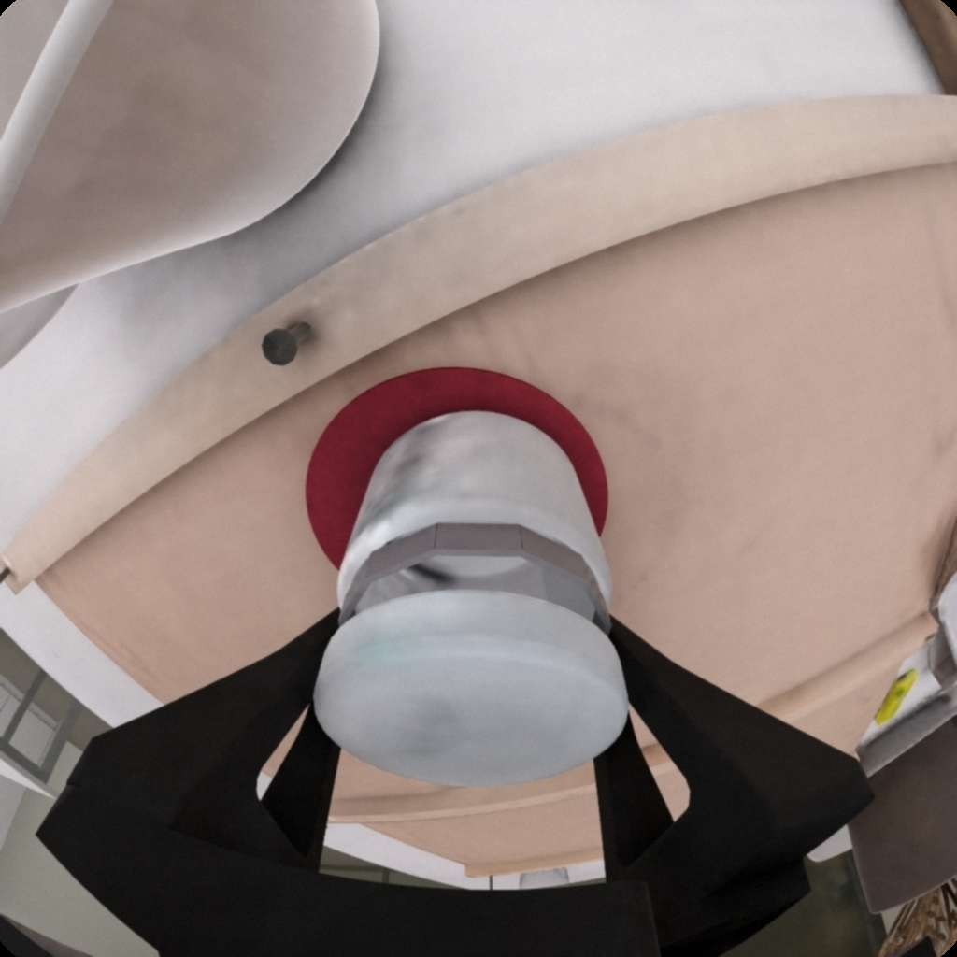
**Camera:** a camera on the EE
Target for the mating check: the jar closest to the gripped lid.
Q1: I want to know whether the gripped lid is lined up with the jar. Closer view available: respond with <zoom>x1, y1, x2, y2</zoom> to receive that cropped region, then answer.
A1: <zoom>160, 410, 610, 860</zoom>
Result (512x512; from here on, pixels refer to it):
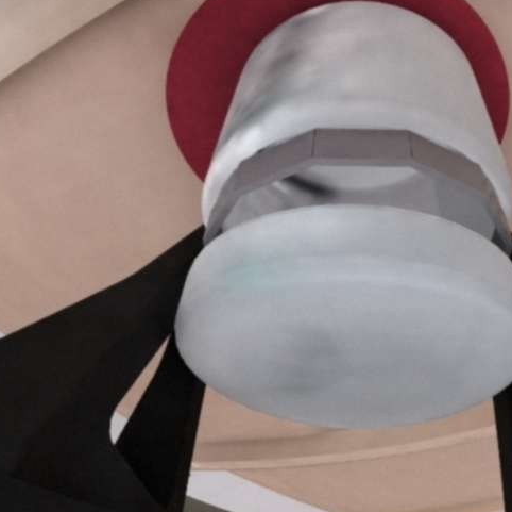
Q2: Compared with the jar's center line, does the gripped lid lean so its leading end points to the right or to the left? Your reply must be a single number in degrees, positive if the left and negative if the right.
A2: -1
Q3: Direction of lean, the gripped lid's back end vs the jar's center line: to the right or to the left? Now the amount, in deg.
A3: left, 1 degree
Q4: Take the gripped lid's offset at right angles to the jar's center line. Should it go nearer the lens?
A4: Yes
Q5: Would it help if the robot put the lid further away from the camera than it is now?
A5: No
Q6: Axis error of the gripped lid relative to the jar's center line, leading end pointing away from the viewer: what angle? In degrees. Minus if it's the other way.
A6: 0
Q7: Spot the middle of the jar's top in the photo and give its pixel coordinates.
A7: (358, 272)
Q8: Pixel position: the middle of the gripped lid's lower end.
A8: (354, 320)
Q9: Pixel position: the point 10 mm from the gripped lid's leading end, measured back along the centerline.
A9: (352, 368)
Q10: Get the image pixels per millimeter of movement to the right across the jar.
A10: 5.8
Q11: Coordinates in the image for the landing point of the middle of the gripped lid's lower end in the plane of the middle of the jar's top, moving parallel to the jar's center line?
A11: (354, 298)
